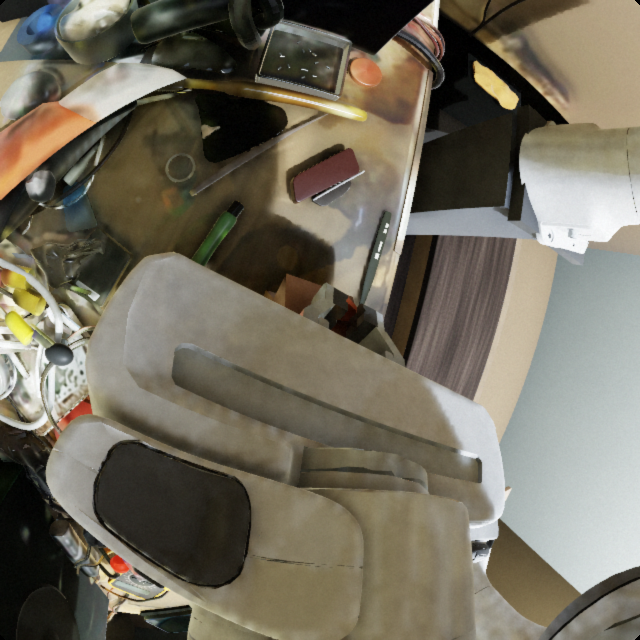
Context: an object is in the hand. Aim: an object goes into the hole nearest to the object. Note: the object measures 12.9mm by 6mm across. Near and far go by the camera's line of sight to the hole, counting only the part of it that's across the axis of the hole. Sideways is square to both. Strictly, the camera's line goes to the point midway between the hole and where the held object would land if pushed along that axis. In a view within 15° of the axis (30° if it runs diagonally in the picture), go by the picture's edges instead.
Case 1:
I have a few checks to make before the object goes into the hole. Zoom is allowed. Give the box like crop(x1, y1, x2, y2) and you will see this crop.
crop(300, 260, 400, 360)
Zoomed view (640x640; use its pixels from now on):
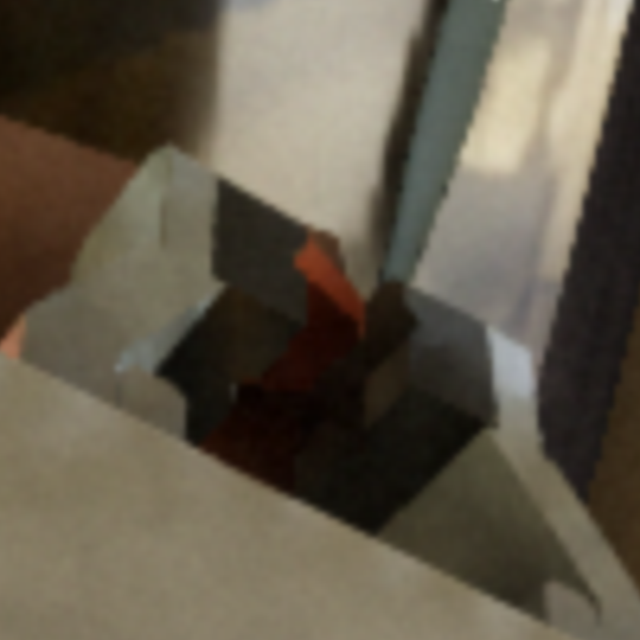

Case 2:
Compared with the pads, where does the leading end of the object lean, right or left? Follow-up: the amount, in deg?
3 degrees right

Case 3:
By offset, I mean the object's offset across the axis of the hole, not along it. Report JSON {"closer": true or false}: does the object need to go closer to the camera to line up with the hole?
{"closer": true}

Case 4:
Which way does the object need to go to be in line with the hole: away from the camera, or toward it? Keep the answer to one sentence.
It needs to go toward the camera.

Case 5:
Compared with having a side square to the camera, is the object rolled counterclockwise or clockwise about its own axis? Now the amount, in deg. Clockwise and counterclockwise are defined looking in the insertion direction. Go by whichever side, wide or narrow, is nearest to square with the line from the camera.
21 degrees counterclockwise

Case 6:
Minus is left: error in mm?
-5.6 mm

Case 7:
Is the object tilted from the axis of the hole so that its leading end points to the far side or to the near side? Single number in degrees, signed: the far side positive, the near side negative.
0

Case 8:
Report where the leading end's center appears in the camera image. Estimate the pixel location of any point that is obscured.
(253, 356)

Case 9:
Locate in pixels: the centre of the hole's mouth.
(278, 421)

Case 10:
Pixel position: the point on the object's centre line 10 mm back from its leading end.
(307, 286)

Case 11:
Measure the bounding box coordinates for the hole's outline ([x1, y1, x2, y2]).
[204, 374, 350, 469]

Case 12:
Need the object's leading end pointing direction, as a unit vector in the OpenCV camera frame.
[-0.46, 0.63, 0.62]

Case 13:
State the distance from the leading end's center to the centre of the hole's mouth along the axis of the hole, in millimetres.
3.0

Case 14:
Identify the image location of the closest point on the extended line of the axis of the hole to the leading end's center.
(293, 400)

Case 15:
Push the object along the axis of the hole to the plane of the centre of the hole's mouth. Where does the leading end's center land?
(238, 377)

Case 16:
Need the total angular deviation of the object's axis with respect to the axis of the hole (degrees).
2
